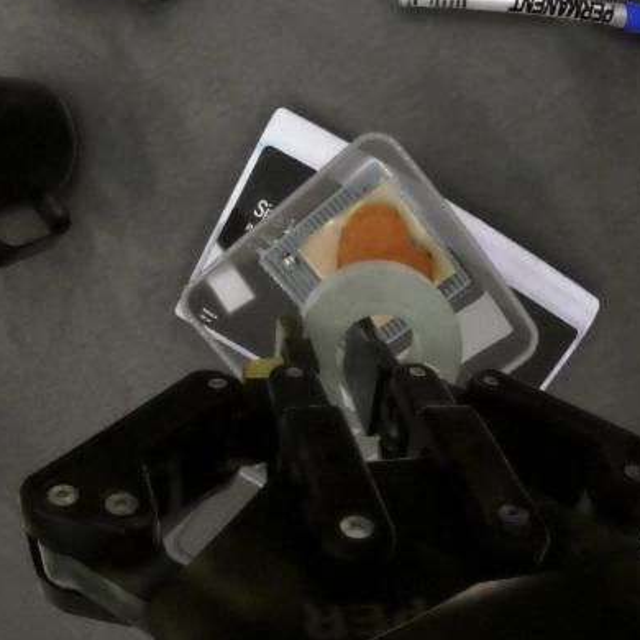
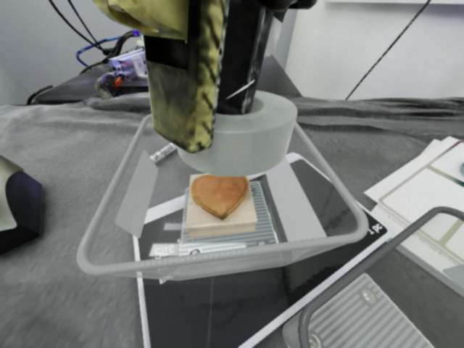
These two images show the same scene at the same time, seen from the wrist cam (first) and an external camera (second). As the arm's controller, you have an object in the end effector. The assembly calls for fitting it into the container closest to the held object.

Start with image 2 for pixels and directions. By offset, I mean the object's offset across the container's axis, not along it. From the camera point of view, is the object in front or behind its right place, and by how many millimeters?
Behind, 3.0 mm
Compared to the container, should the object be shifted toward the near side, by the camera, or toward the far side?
Toward the near side, 3.0 mm.
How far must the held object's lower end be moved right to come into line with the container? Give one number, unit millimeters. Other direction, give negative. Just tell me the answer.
-5.5
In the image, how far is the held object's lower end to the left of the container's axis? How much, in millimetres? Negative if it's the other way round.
-5.5
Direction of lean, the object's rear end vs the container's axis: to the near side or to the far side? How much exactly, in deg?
6.8 degrees to the far side
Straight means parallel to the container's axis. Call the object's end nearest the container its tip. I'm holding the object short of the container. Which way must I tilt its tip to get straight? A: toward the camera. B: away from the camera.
B
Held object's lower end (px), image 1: (374, 336)
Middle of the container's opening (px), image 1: (358, 324)
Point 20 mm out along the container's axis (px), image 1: (356, 346)
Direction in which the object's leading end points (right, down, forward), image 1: [0.16, -0.20, 0.97]
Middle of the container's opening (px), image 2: (221, 152)
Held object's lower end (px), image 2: (232, 142)
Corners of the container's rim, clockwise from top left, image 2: (148, 113), (281, 105), (373, 231), (71, 269)
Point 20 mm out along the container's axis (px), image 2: (219, 115)
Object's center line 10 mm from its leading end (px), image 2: (232, 123)
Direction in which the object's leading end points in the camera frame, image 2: [-0.01, 0.76, 0.65]
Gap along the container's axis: 3.8 mm
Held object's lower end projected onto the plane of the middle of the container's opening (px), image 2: (232, 148)
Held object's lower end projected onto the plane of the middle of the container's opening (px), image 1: (374, 332)
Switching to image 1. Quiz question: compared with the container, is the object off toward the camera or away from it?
Away from it
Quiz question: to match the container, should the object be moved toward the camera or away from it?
Toward it
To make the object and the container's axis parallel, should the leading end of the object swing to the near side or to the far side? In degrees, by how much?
3.2 degrees to the near side
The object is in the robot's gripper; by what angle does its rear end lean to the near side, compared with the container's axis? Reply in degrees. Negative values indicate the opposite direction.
3.2
